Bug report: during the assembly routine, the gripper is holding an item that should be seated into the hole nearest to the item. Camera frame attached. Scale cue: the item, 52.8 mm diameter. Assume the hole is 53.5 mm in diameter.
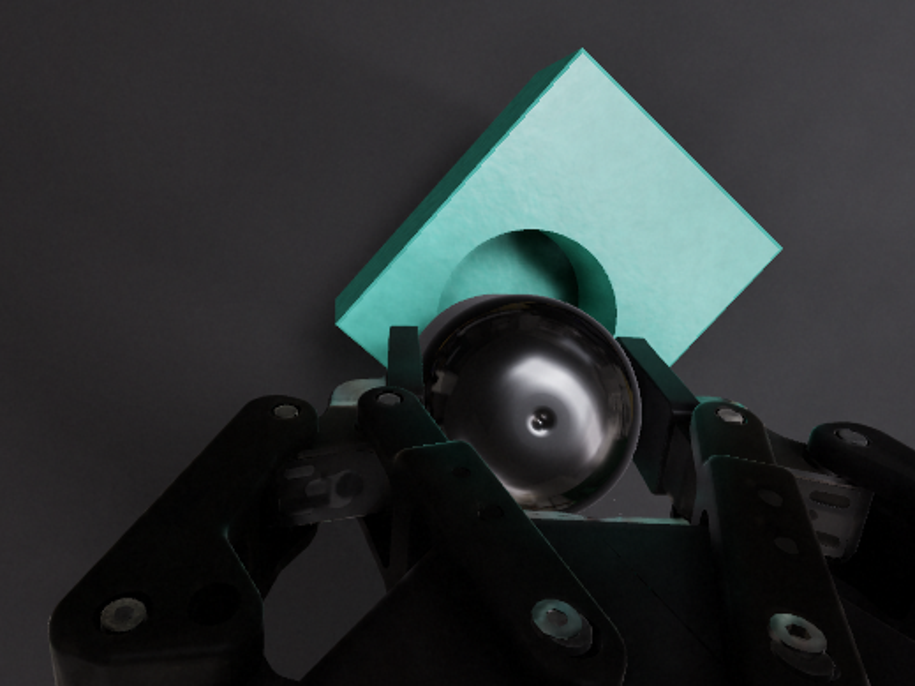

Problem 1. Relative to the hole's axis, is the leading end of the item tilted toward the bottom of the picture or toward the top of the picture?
down
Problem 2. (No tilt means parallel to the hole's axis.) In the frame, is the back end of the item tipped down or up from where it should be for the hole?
up
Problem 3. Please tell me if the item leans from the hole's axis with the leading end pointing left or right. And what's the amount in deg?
right, 4 degrees
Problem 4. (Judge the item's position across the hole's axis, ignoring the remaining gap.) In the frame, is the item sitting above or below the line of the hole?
Below
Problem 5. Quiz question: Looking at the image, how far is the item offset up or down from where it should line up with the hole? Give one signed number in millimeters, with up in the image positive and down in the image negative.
-17.3 mm
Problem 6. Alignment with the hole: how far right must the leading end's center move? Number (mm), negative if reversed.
10.2
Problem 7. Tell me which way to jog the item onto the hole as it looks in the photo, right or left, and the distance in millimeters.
Right, 10.2 millimeters
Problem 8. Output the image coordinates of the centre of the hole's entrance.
(527, 320)
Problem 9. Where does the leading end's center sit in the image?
(497, 386)
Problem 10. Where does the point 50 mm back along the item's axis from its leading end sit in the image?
(538, 419)
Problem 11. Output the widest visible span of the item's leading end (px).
188 px
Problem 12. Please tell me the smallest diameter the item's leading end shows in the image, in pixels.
185 px
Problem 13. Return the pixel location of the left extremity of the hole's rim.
(436, 321)
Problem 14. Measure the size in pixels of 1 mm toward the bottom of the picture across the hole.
3.4
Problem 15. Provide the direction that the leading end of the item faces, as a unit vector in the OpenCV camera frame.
[0.03, 0.03, 1.00]
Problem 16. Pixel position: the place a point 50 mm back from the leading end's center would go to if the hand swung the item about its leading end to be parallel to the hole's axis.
(556, 461)
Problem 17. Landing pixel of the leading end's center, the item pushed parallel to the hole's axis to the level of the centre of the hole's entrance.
(491, 378)
